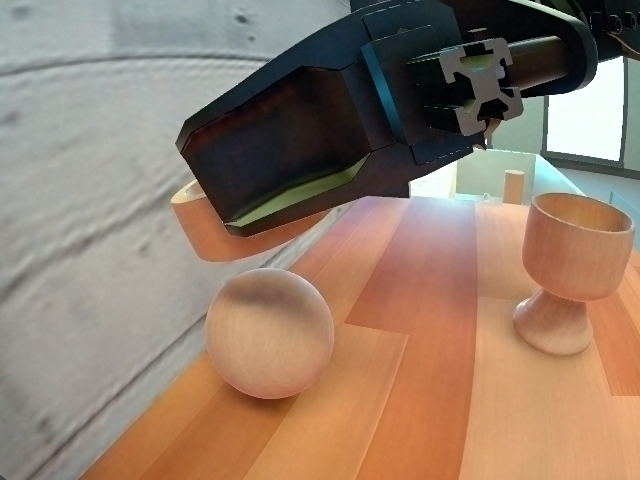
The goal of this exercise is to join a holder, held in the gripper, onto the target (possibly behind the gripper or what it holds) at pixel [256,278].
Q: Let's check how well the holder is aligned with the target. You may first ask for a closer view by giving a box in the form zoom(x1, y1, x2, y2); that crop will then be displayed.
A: zoom(140, 130, 350, 340)
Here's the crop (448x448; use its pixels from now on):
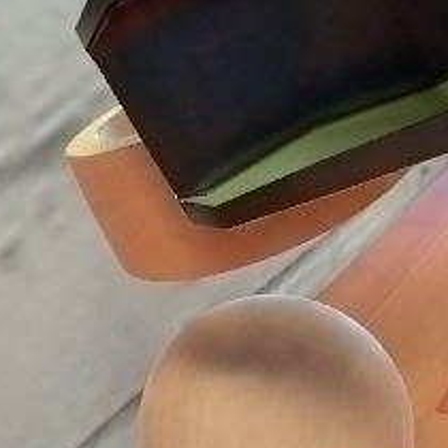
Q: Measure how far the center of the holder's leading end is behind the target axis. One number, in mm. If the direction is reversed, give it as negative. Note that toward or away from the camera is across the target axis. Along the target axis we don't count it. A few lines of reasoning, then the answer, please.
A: Leading end at [265, 189], target at [249, 316]
Gap along the axis ≈ 16.1 mm
Pushed straight on, it lands at [283, 300]
Its miss has a component of 8.9 px away from the viewer
Scale that way ≈ 3.61 px/mm
Offset = 8.9 / 3.61 = 2.5 mm
=> +2.5
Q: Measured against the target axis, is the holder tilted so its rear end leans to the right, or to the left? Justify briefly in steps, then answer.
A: Leading end at [265, 189]
10 mm back along its center line: [235, 118]
If it were straight, that would be at [253, 113]
The difference has a component of 19.0 px to the left
At about 8.18 px/mm, that's 19.0 / 8.18 = 2.3 mm
Its rear end leans asin(2.3 / 10) = 13° that way, so its leading end points to the right
=> left
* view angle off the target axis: 61 degrees
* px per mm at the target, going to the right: 7.5
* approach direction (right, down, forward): [0.08, 0.91, 0.41]
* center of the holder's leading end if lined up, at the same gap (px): [227, 203]
